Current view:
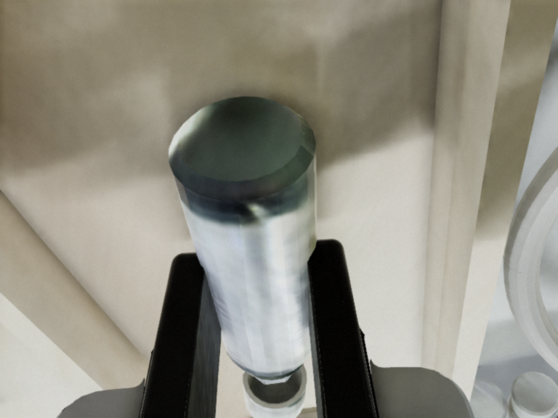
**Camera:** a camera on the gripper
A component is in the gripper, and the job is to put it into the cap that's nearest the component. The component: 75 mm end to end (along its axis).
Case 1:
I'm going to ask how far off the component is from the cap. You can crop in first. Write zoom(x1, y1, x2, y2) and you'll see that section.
zoom(140, 178, 380, 418)
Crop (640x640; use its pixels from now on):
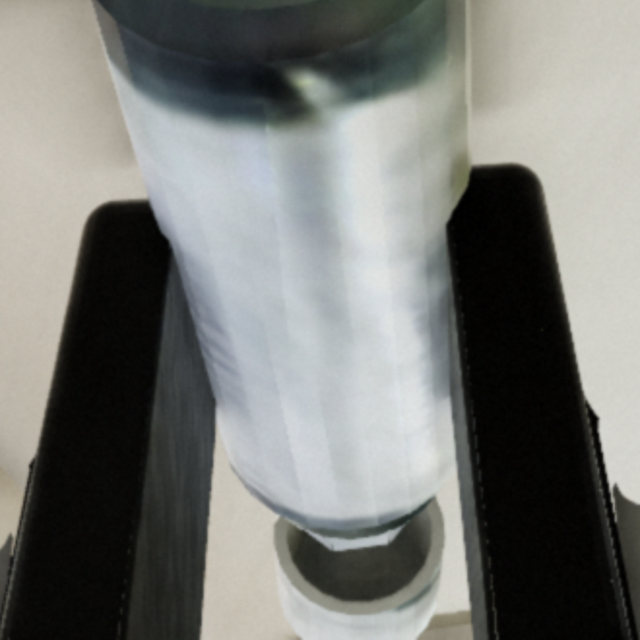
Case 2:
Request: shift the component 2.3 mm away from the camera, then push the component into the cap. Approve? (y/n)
No. Swing the component's rear end 4° right, pivoting on its leading end. Then make that move, and guide it straight in.
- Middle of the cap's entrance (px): [359, 530]
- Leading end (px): [353, 483]
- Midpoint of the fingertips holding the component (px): [321, 282]
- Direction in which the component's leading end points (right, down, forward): [0.06, 0.65, 0.76]
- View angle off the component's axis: 25°
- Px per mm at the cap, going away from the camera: 9.3
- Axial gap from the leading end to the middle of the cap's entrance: 15.2 mm
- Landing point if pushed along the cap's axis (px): [353, 552]
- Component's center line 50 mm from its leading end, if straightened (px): [354, 145]
